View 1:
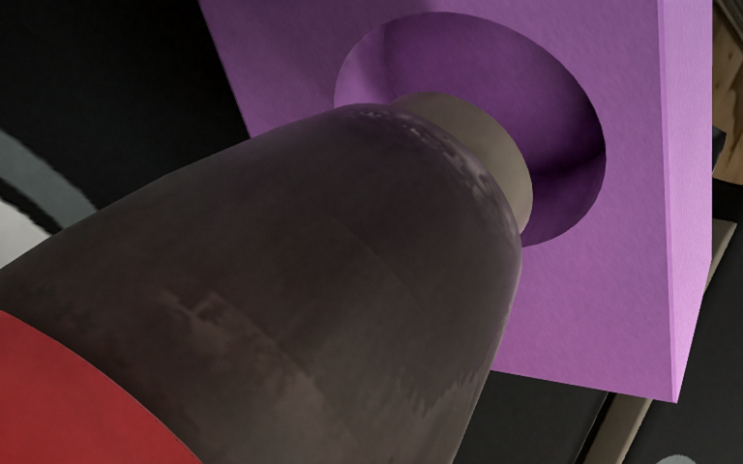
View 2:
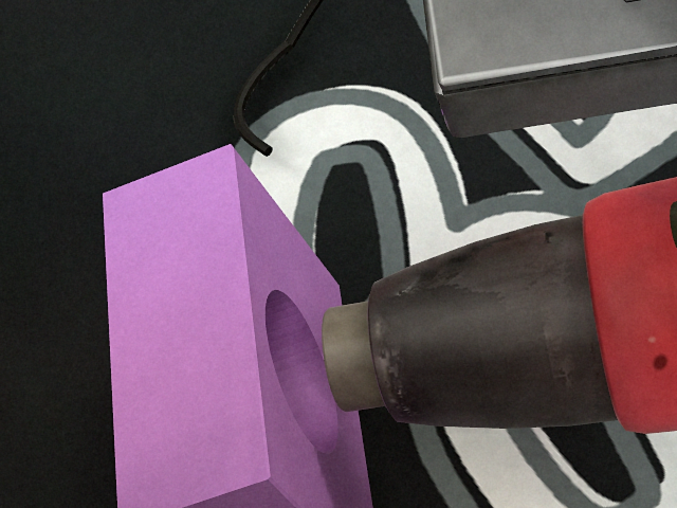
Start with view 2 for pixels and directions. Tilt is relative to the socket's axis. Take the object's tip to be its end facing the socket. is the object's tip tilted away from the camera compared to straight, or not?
no
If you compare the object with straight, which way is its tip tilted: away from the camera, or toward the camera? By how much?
Toward the camera, 2.2 degrees
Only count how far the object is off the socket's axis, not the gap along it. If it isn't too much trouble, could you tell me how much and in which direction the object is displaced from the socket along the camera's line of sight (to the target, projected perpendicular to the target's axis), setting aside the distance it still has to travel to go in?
3 mm toward the camera
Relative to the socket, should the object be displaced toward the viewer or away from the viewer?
Away from the viewer
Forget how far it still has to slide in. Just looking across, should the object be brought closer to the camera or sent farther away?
farther away
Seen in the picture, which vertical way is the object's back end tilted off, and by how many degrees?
Down, 9.6°
